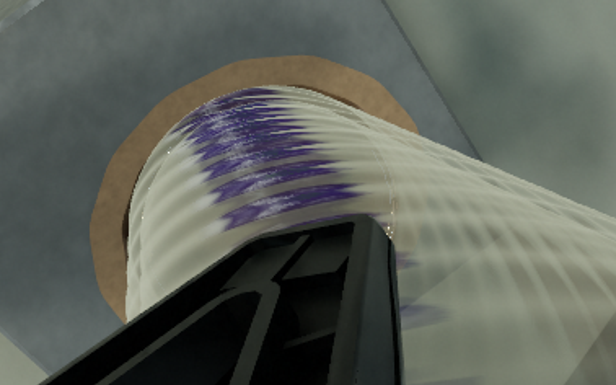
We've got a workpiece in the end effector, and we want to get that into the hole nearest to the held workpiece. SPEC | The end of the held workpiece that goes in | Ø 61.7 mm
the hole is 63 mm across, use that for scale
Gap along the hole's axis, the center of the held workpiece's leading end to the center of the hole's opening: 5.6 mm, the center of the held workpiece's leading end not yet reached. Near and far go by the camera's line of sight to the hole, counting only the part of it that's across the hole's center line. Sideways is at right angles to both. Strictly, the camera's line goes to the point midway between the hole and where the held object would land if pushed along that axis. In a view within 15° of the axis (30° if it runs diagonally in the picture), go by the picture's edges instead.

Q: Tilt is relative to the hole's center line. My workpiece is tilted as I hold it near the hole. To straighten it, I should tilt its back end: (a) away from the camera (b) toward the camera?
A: a
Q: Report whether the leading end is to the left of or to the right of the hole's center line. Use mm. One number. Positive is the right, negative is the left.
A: -0.1
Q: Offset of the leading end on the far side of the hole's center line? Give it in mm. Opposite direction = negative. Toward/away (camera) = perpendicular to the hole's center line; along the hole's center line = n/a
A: -4.5
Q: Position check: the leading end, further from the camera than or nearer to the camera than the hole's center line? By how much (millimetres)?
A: 4.5 mm nearer
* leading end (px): (266, 218)
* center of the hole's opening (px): (268, 220)
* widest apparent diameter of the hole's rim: 294 px
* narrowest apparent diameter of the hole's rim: 240 px
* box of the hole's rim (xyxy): [123, 85, 402, 342]
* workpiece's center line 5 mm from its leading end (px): (272, 226)
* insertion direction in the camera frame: [-0.31, -0.38, 0.87]
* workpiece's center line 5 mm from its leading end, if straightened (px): (273, 230)
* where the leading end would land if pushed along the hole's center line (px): (259, 205)
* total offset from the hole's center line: 4.5 mm
